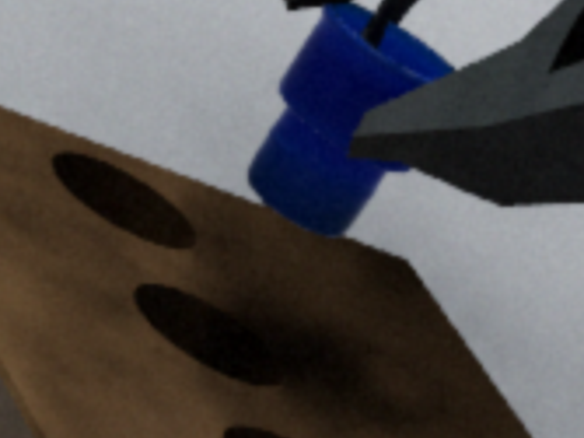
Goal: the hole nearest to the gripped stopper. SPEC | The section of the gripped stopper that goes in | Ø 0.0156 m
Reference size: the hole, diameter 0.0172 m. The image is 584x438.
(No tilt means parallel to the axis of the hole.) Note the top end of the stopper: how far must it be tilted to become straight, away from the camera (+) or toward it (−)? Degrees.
-3.4°
